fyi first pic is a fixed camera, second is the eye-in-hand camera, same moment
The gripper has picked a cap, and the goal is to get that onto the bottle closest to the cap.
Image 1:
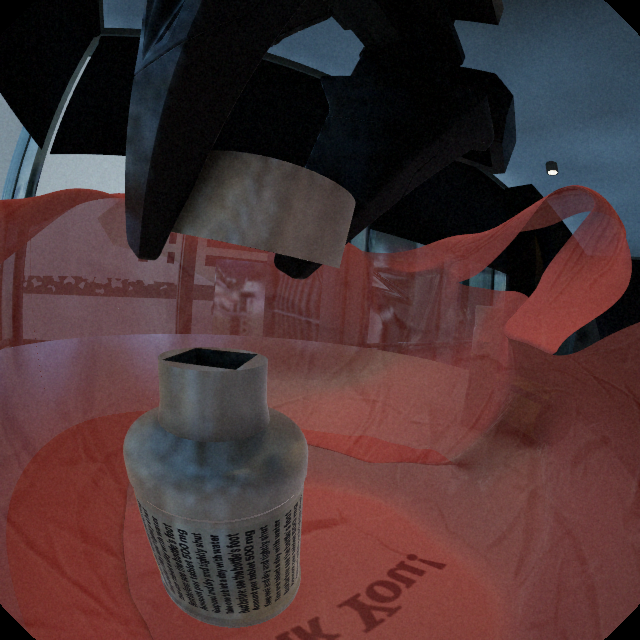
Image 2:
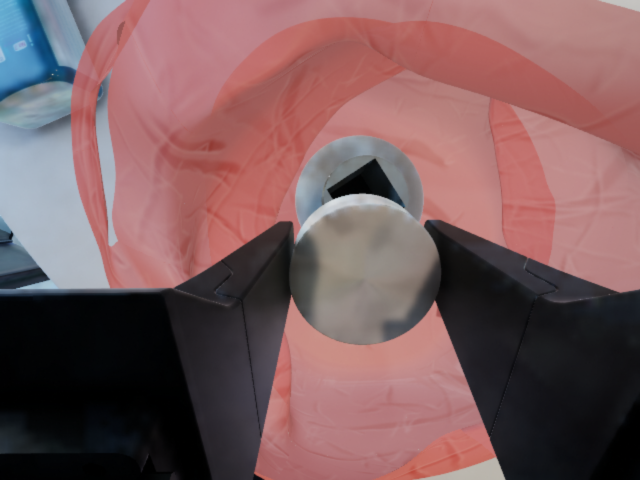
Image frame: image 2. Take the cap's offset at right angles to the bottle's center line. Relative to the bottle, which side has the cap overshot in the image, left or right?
Left

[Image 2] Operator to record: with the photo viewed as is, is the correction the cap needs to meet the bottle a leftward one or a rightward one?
Rightward

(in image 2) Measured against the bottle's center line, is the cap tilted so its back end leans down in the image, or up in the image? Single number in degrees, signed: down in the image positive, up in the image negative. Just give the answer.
12
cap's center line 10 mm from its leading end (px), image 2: (363, 272)
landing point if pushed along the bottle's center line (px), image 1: (242, 375)
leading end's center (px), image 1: (249, 247)
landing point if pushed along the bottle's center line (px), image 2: (352, 250)
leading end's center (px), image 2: (359, 260)
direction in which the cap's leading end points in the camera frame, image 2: [0.00, -0.28, 0.96]

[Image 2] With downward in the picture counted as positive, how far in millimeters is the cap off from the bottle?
+19 mm
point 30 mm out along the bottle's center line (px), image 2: (377, 193)
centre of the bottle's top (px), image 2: (366, 198)
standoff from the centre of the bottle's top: 28 mm

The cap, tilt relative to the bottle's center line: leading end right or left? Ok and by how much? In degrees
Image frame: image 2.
1 deg left
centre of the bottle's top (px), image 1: (212, 356)
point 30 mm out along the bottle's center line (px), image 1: (218, 248)

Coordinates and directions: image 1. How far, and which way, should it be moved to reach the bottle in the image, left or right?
8 mm left

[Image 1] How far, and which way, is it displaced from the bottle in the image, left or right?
8 mm right

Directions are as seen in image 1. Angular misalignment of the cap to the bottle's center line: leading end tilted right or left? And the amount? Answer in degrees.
8 deg left

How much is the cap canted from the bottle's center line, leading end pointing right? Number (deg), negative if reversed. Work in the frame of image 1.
-8
